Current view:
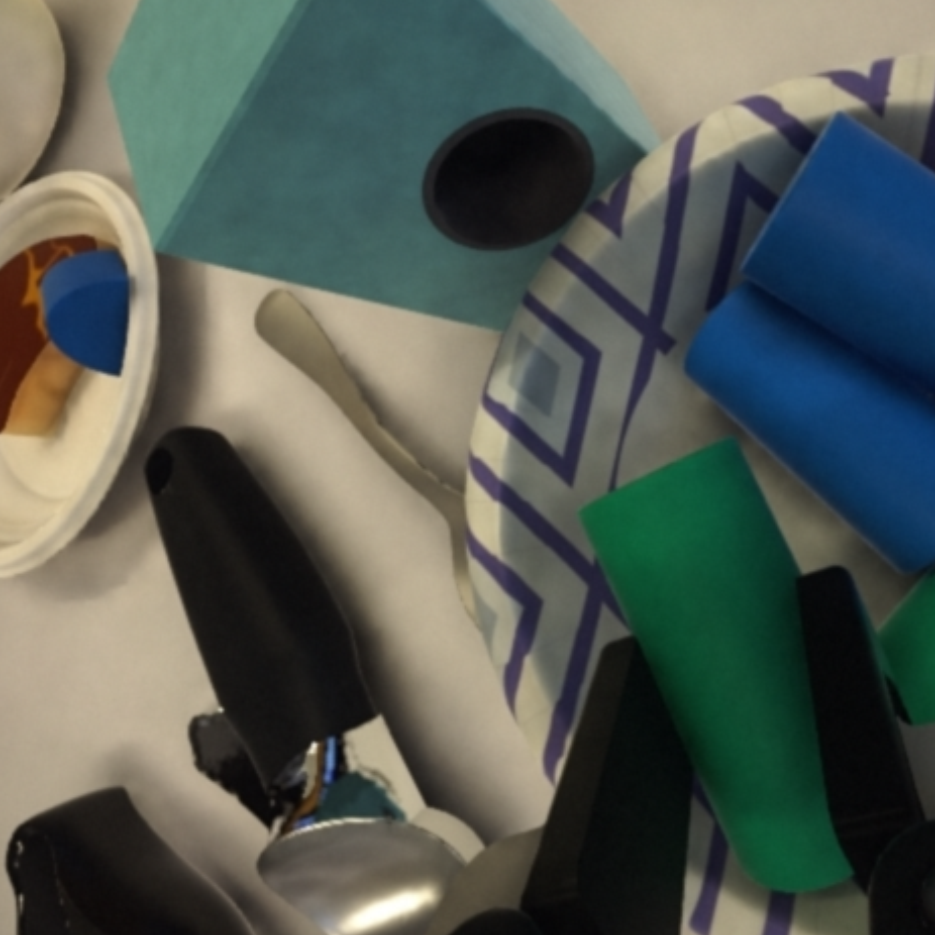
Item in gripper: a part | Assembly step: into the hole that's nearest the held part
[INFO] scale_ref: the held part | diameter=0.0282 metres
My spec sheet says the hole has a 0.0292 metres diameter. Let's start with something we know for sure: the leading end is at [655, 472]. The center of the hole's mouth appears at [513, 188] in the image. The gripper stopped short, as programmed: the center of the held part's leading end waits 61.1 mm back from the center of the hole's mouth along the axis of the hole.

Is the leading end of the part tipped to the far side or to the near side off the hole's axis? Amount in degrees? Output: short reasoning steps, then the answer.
If it were straight, the part would be seen about 79° from end-on
It's seen about 89° from end-on
Its rear end leans 89 - 79 = 10° to the far side, so its leading end points to the near side
Answer: 10° to the near side
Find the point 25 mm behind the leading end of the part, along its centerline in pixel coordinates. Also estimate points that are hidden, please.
[722, 614]
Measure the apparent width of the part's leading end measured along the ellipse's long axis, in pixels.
175
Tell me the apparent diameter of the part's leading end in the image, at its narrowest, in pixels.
4
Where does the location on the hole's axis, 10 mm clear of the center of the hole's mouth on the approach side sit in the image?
[533, 229]
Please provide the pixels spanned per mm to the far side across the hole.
4.1
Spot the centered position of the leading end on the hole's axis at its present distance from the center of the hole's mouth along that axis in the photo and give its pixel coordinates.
[652, 473]
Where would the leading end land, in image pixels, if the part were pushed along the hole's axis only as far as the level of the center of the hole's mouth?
[516, 188]
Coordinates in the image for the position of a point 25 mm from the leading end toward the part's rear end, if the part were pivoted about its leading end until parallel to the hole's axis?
[726, 618]
